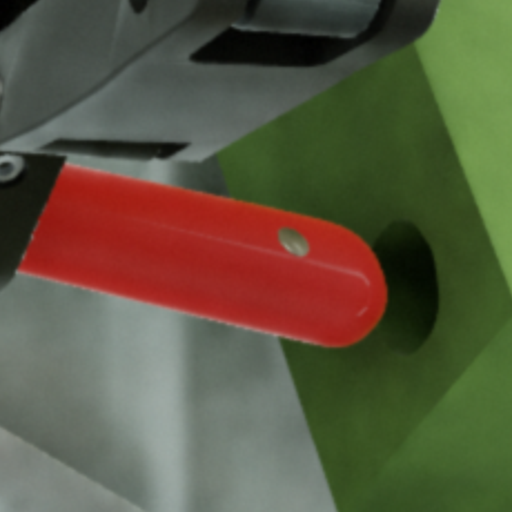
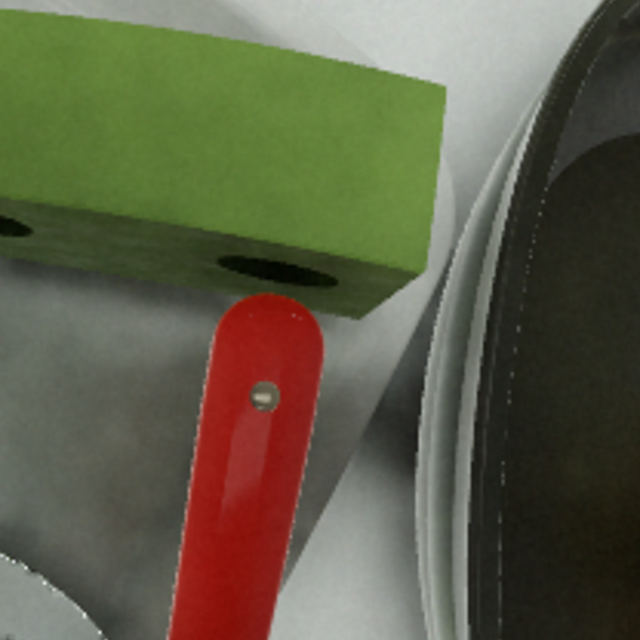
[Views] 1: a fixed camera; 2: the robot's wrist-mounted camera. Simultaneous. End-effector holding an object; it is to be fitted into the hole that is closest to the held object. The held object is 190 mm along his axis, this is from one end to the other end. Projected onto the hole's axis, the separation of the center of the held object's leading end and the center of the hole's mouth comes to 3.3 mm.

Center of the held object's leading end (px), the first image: (376, 295)
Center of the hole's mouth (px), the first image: (402, 287)
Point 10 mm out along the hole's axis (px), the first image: (338, 271)
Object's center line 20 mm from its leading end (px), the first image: (246, 264)
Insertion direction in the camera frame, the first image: [0.84, 0.17, 0.51]
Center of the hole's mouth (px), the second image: (277, 272)
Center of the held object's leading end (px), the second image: (277, 295)
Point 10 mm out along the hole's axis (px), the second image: (267, 334)
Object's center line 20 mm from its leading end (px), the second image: (256, 421)
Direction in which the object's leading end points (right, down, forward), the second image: [0.17, -0.98, 0.02]
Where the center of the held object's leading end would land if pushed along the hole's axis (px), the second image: (281, 275)
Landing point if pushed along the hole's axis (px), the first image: (396, 300)

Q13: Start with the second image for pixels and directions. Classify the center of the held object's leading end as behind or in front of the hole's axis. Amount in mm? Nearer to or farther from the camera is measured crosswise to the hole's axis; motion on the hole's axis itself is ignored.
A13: Behind, 1.8 mm

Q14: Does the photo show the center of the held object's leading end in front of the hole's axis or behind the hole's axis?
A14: Behind

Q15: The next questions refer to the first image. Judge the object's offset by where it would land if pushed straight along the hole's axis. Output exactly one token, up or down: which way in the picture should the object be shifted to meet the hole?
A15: up

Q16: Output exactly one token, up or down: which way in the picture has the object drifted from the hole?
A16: down
